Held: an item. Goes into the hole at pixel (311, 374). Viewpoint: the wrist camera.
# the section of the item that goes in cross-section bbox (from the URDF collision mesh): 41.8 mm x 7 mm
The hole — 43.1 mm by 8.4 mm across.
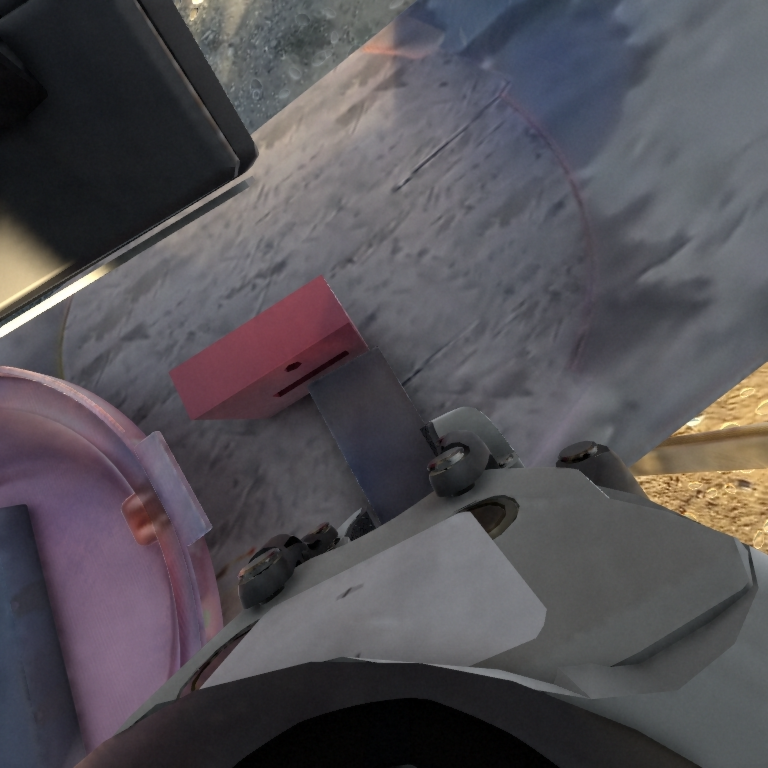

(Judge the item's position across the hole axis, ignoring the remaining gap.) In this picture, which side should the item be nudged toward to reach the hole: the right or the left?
It should be nudged toward the left.

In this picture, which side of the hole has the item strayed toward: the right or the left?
It has strayed toward the right.
